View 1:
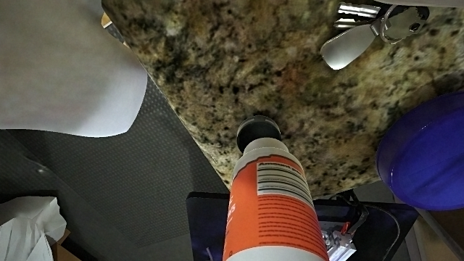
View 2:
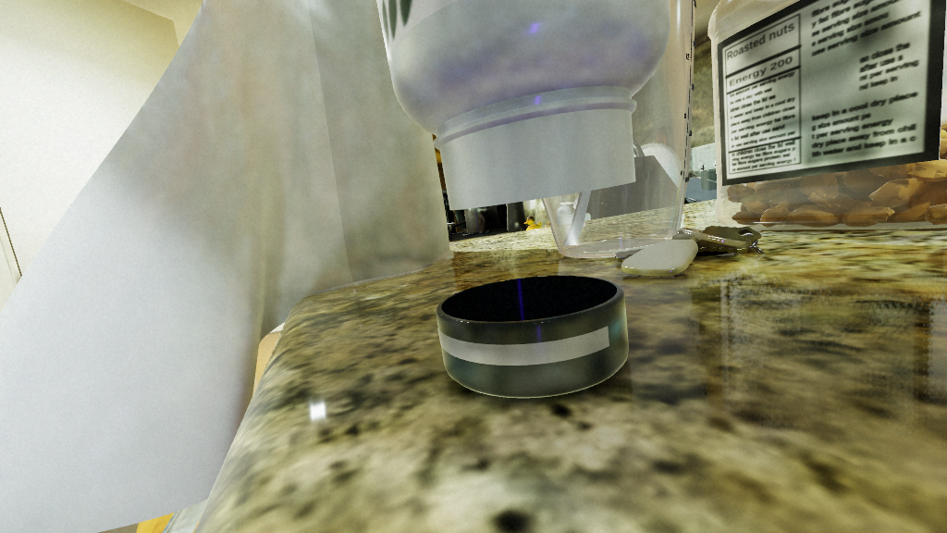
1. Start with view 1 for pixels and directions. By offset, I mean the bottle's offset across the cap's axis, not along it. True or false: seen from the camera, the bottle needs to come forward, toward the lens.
True
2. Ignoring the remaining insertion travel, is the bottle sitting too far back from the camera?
Yes.
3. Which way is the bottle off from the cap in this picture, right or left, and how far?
Right, 5 mm
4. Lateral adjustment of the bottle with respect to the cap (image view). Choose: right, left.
Left
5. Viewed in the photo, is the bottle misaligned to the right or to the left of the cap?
Right
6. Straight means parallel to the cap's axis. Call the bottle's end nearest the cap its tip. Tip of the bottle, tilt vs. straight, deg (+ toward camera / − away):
3°
